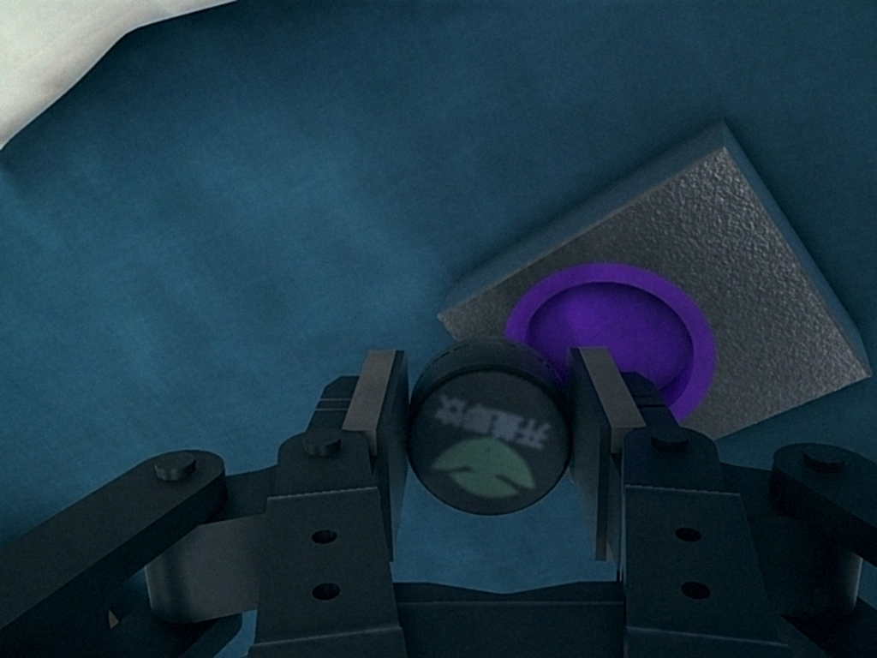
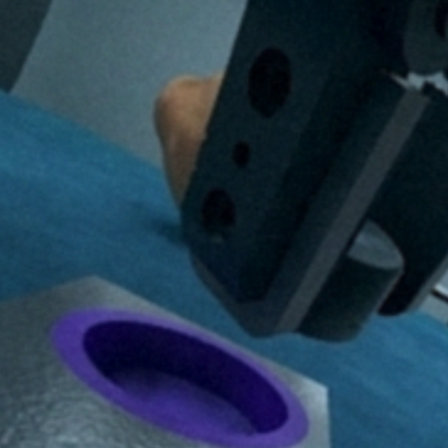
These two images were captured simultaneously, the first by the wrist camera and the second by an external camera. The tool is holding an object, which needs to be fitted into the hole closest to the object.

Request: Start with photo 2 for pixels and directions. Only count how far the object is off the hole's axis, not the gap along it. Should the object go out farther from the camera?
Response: No
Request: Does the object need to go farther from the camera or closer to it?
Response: Closer to the camera, by 18.6 mm.
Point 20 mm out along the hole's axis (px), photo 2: (244, 258)
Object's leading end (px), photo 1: (488, 409)
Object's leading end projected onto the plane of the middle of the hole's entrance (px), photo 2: (258, 363)
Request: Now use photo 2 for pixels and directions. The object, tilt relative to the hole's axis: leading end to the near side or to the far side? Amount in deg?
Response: 17 deg to the far side
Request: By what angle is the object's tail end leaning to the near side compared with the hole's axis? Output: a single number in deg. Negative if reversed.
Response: 17
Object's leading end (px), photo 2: (294, 289)
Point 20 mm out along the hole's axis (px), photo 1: (596, 416)
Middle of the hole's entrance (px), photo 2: (193, 372)
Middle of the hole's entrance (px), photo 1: (605, 357)
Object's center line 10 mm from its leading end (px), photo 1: (488, 432)
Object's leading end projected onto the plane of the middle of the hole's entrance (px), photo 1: (504, 363)
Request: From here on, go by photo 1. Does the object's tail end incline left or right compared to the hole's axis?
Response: Right
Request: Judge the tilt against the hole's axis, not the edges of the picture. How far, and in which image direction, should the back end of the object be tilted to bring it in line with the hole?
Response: 9° to the left
